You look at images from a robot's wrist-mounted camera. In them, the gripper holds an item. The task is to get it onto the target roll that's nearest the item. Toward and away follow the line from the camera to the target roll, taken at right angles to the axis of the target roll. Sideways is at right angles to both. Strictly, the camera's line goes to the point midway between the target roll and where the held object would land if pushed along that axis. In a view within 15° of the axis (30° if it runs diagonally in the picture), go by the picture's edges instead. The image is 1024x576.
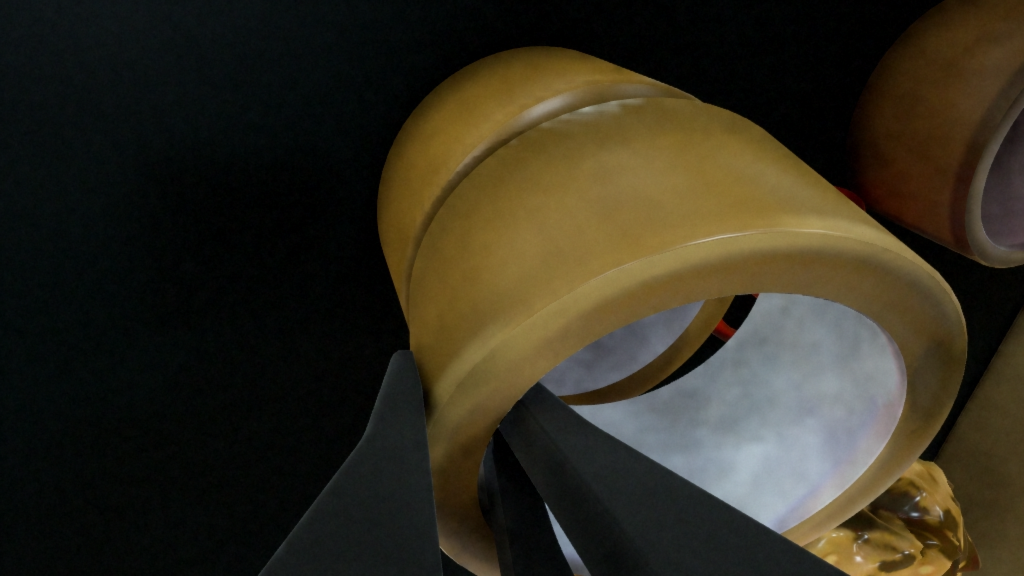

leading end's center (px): [614, 296]
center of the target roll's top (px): [595, 277]
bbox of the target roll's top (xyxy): [404, 80, 758, 425]
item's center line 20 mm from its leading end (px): [641, 355]
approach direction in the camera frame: [-0.32, -0.48, 0.82]
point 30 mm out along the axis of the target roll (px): [657, 343]
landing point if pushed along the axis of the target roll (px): [594, 275]
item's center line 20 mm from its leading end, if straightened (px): [659, 344]

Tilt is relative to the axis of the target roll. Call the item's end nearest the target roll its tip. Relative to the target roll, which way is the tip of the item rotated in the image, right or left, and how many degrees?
Right, 12 degrees

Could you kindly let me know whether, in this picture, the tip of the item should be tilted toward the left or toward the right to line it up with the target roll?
The tip should be tilted toward the left.
